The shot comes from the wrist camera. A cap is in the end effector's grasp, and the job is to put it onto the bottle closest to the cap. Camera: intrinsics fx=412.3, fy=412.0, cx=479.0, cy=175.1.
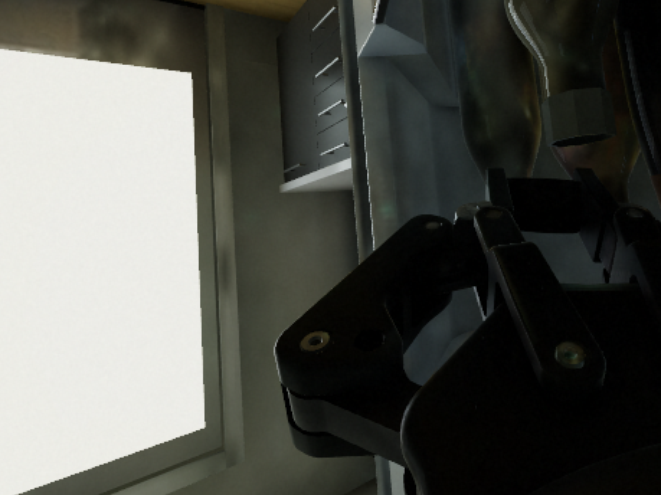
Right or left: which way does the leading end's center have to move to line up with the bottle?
right

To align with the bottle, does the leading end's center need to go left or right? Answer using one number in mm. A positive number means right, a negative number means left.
16.2

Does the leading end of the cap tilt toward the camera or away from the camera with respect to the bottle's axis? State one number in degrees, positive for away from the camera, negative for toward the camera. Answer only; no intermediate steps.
-1

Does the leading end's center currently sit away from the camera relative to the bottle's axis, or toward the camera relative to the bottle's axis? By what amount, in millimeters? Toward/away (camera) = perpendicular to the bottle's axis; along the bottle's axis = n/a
Unclear from this view: probably between 2.0 mm away and 18.0 mm away. A closer look or another angle would help.

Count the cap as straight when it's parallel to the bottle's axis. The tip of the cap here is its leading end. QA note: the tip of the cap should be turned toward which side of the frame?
Left

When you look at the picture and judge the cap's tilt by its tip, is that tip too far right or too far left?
The tip is too far right.

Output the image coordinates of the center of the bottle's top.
[580, 141]

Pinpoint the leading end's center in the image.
[542, 179]

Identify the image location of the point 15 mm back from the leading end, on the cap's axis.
[541, 217]

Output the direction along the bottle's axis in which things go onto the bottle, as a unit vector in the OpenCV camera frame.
[-0.12, -0.99, 0.09]

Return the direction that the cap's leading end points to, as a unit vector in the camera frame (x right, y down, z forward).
[0.05, -1.00, 0.04]

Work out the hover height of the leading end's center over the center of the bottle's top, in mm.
12.1

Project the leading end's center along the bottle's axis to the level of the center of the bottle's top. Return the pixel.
[538, 149]

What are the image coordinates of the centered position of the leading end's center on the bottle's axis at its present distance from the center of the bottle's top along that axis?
[585, 173]
